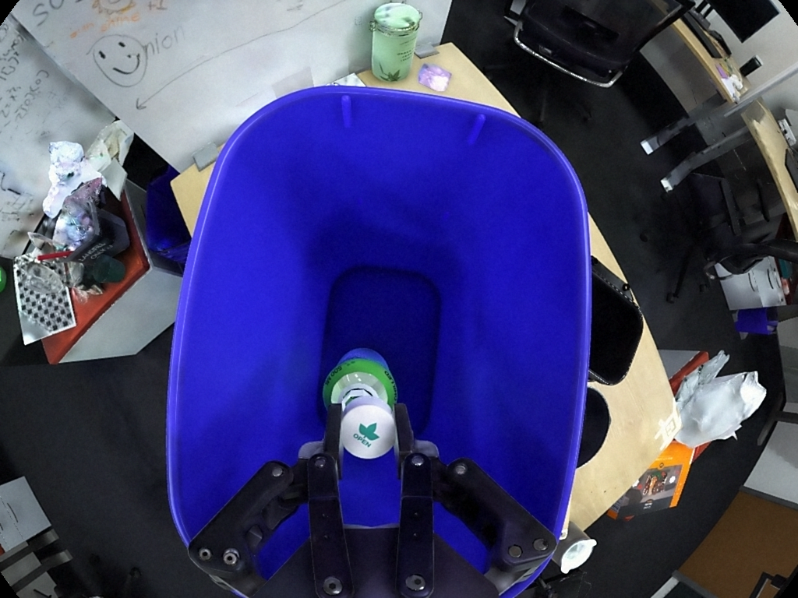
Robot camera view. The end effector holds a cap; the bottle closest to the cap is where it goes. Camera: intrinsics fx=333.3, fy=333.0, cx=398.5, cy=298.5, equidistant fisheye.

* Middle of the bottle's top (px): (357, 410)
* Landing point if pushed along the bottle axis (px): (367, 402)

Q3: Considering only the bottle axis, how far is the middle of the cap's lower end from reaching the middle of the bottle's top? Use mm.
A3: Can't tell exactly from nearly end-on: roughly 40 to 65 mm. A side view would settle it.
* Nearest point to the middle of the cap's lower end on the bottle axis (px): (355, 430)
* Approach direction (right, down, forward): [-0.09, 0.09, 0.99]
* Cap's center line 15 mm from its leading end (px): (367, 429)

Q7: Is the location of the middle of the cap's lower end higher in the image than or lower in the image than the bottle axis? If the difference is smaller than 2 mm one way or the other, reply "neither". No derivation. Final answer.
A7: Higher

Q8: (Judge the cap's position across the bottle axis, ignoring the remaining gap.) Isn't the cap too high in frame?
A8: Yes
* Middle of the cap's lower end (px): (367, 421)
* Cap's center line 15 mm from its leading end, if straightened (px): (367, 428)
